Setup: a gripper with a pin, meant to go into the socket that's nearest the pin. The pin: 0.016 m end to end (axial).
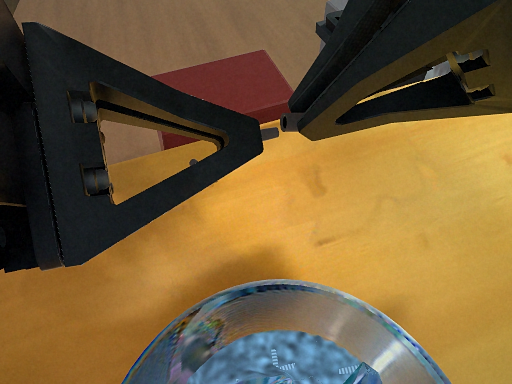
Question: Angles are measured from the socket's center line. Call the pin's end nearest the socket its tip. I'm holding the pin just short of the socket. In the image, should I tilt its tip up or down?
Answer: Down

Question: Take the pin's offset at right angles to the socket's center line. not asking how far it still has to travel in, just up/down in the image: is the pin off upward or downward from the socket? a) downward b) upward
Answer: a
